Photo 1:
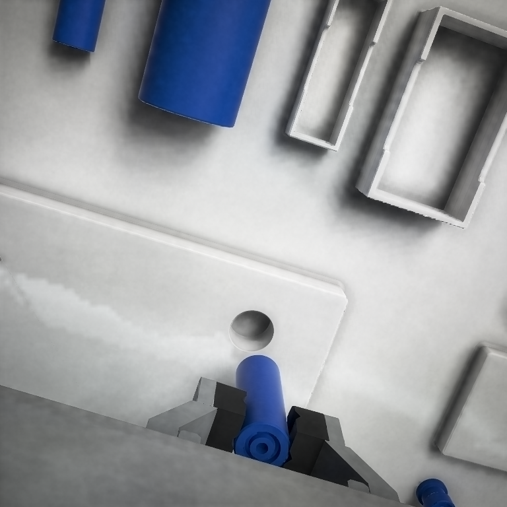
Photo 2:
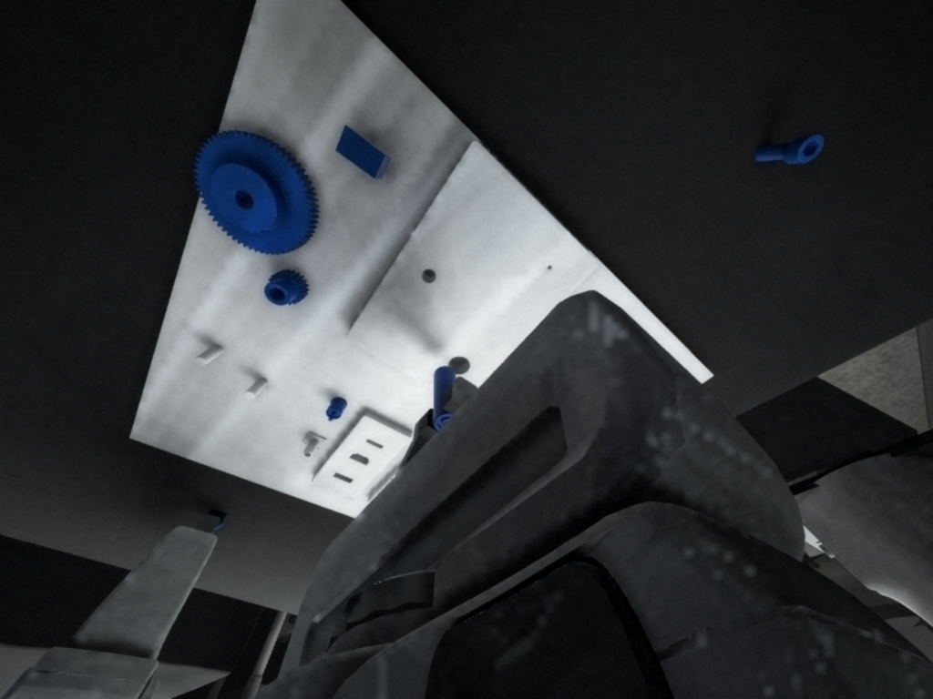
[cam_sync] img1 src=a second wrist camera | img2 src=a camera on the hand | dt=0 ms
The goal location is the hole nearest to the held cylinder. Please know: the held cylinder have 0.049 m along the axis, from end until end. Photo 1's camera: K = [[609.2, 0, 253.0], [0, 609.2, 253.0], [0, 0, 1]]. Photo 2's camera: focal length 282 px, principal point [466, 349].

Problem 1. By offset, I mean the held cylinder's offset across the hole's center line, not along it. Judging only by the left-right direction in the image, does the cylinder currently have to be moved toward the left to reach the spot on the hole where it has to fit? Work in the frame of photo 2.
No
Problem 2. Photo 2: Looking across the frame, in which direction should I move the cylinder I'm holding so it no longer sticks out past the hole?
To the right.
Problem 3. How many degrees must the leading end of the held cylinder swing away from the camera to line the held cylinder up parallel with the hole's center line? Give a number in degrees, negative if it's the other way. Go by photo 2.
-1
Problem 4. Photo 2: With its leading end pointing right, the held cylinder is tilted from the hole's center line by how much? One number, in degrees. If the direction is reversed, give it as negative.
-4
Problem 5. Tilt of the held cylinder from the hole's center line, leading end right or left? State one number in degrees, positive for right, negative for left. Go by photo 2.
-4
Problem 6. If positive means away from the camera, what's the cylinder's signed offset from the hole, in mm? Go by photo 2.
-1.7 mm
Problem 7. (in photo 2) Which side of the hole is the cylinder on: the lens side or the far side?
the lens side
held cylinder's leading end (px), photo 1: [257, 375]
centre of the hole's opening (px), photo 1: [251, 331]
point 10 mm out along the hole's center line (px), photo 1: [252, 342]
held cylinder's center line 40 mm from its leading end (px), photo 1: [260, 431]
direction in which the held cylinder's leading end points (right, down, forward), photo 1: [-0.02, -0.23, 0.97]
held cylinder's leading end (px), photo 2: [444, 374]
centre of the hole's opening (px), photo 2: [459, 365]
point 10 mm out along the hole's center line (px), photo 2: [459, 373]
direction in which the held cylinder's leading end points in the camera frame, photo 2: [-0.09, -0.49, 0.86]
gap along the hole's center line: 15.2 mm
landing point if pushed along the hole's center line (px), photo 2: [445, 363]
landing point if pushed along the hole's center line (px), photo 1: [255, 356]
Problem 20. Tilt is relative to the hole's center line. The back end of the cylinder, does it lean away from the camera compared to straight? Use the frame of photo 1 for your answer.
No
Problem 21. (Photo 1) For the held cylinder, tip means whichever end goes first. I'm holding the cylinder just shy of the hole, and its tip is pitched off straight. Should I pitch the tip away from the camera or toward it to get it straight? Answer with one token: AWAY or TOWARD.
TOWARD
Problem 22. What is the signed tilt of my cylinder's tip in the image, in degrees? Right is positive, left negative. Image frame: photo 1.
2°
